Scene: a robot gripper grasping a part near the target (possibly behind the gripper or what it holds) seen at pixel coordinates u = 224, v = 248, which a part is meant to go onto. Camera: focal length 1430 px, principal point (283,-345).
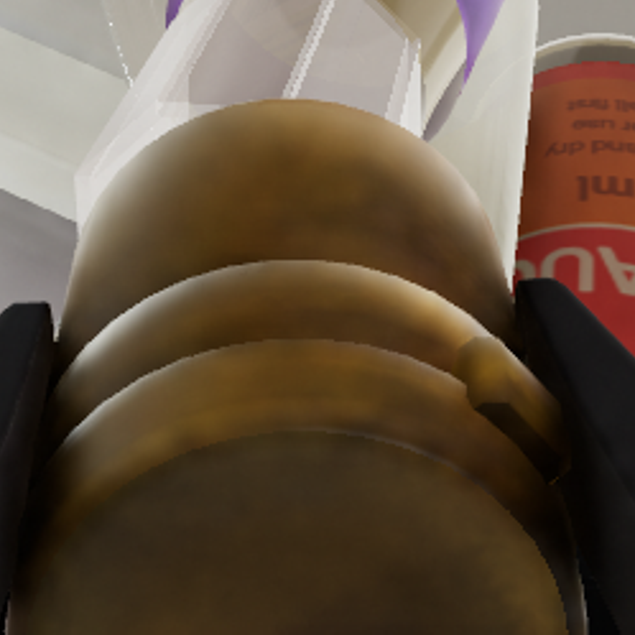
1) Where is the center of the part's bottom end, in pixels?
(287,287)
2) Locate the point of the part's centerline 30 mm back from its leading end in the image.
(296,618)
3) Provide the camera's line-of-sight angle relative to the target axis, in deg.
37 deg
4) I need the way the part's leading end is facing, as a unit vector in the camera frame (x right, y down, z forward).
[-0.02, -0.22, 0.98]
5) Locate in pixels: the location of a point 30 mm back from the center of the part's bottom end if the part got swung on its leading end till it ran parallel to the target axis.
(179,604)
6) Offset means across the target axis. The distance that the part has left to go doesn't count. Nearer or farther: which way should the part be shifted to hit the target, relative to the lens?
Farther
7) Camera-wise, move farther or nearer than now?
Farther
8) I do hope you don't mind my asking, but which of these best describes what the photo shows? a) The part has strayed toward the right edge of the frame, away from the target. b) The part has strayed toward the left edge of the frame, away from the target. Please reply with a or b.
a
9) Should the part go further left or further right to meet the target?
left
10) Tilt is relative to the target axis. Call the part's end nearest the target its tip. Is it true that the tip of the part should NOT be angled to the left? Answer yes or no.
yes
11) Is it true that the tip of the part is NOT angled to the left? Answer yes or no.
no
